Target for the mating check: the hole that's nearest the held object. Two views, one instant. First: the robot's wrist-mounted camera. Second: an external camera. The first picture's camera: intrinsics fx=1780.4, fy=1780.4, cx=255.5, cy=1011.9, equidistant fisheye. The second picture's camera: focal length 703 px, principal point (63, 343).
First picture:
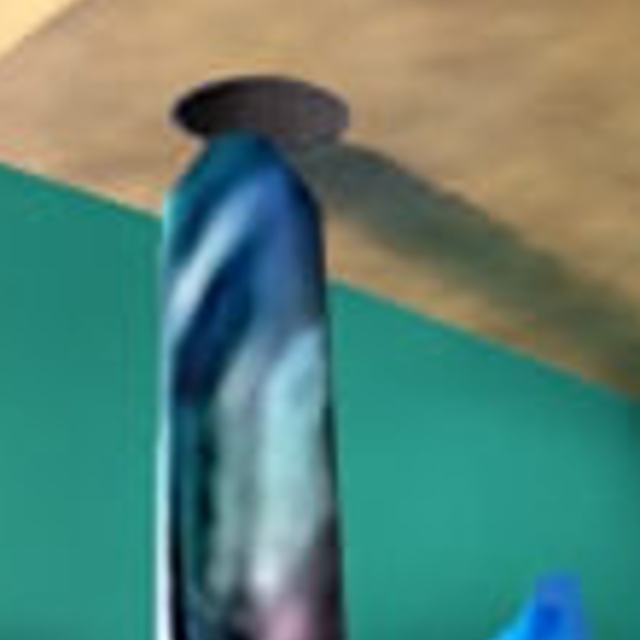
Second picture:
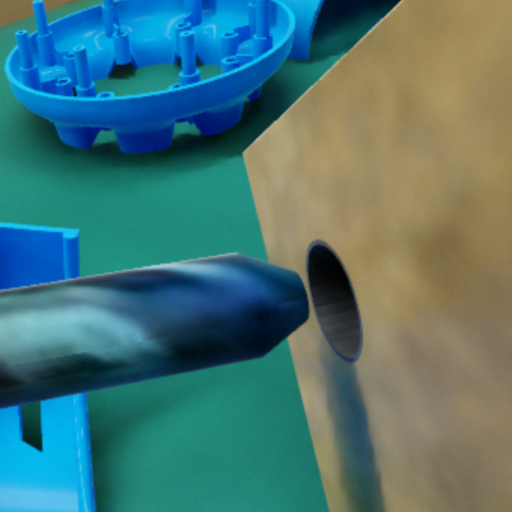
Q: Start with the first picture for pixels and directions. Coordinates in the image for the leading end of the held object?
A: (242, 148)
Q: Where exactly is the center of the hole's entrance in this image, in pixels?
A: (260, 115)
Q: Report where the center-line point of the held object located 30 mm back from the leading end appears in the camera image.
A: (250, 496)
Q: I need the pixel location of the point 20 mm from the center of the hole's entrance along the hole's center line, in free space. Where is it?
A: (267, 345)
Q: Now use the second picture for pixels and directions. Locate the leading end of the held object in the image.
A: (299, 295)
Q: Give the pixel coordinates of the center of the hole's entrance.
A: (332, 300)
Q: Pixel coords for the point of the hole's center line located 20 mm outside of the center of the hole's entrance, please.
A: (155, 344)
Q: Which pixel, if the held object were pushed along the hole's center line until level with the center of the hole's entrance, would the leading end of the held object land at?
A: (326, 289)
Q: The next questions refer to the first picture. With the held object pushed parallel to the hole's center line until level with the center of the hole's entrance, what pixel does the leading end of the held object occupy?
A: (241, 113)
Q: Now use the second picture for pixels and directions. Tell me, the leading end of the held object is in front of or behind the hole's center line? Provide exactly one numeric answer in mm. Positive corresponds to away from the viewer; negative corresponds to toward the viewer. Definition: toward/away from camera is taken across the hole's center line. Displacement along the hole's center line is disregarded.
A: +0.7
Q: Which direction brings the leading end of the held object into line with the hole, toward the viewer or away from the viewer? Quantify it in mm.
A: Toward, 0.7 mm
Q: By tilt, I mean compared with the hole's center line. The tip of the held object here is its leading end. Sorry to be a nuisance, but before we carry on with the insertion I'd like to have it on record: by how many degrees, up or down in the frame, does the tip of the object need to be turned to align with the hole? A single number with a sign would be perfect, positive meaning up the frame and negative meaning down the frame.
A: +4°
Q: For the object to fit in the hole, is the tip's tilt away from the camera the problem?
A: Yes
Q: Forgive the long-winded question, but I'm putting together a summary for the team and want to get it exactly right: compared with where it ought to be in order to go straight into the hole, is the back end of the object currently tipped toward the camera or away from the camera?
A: Toward
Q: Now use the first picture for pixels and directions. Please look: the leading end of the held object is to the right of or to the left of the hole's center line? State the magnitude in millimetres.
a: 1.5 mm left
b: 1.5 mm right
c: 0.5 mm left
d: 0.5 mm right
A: a
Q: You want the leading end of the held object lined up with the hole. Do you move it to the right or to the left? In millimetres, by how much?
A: Right, 1.5 mm
